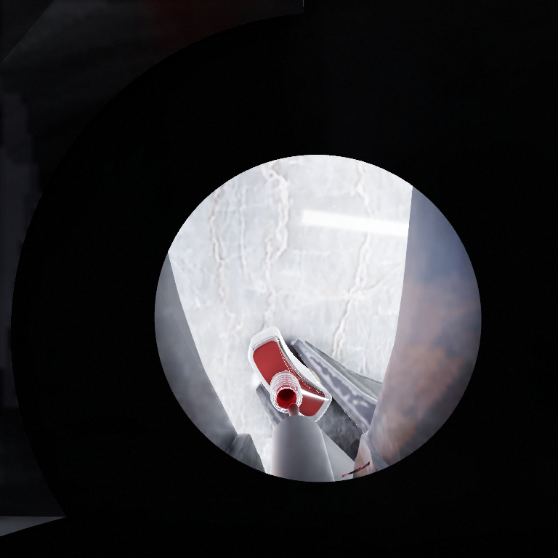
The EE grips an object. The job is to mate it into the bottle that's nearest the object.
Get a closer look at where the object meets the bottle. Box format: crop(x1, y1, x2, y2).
crop(240, 360, 340, 460)
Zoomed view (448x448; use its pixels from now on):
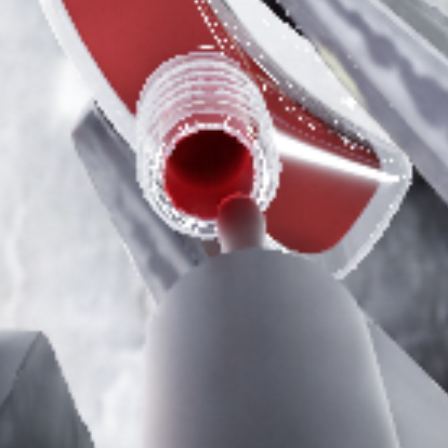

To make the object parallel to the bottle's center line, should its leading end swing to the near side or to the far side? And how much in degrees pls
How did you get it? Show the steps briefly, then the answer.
Leading end at (239, 213)
30 mm back along its center line: (259, 398)
If it were straight, that would be at (258, 412)
The difference has a component of 14.1 px to the near side
At about 15.55 px/mm, that's 14.1 / 15.55 = 0.9 mm
Its tail end leans asin(0.9 / 30) = 2° that way, so its leading end points to the far side
=> Near side, 2 deg

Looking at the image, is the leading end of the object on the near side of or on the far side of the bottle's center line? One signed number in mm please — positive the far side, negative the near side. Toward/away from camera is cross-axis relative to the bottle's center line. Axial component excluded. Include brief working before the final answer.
Leading end at (239, 213), bottle at (209, 174)
Gap along the axis ≈ 1.2 mm
Pushed straight in, it lands at (238, 207)
Its miss has a component of 35.4 px to the far side
Scale that way ≈ 11.93 px/mm
Offset = 35.4 / 11.93 = 3.0 mm
=> +3.0

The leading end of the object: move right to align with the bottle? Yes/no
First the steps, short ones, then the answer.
Leading end at (239, 213), bottle at (209, 174)
Gap along the axis ≈ 1.2 mm
Pushed straight in, it lands at (238, 207)
Its miss has a component of 26.9 px right
Scale that way ≈ 12.18 px/mm
Offset = 26.9 / 12.18 = 2.2 mm
=> No
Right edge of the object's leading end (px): (263, 211)
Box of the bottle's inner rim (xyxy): [164, 130, 253, 218]
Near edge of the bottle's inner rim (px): (206, 130)
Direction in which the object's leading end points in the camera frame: [0.00, -0.02, 1.00]
